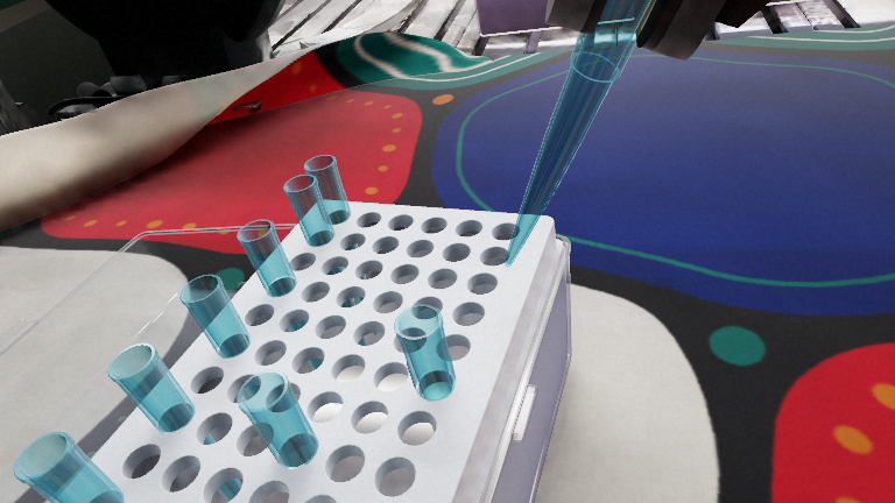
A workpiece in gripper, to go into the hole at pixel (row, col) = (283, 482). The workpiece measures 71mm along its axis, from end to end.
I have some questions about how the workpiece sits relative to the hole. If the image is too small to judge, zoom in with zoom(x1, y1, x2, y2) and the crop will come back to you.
zoom(420, 140, 620, 340)
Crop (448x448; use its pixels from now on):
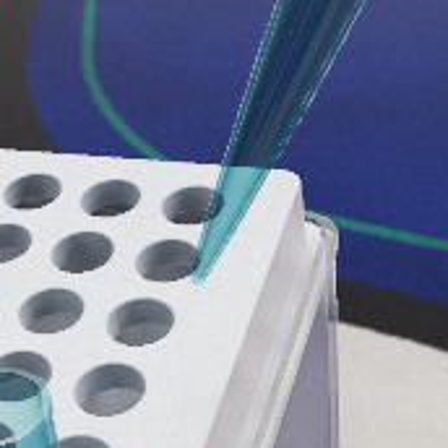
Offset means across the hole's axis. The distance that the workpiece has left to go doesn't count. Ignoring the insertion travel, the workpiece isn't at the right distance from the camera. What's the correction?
Move it farther from the camera.
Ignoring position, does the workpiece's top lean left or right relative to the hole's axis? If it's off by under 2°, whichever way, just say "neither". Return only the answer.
Right
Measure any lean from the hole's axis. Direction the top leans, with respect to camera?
Toward the camera.
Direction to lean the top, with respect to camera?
Away from the camera.
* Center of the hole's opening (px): [139, 321]
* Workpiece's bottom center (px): [195, 280]
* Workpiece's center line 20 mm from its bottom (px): [255, 145]
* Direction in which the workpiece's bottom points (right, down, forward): [-0.19, 0.62, 0.76]
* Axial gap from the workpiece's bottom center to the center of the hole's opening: 9.2 mm
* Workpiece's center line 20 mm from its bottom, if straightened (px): [173, 116]
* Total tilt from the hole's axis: 24°
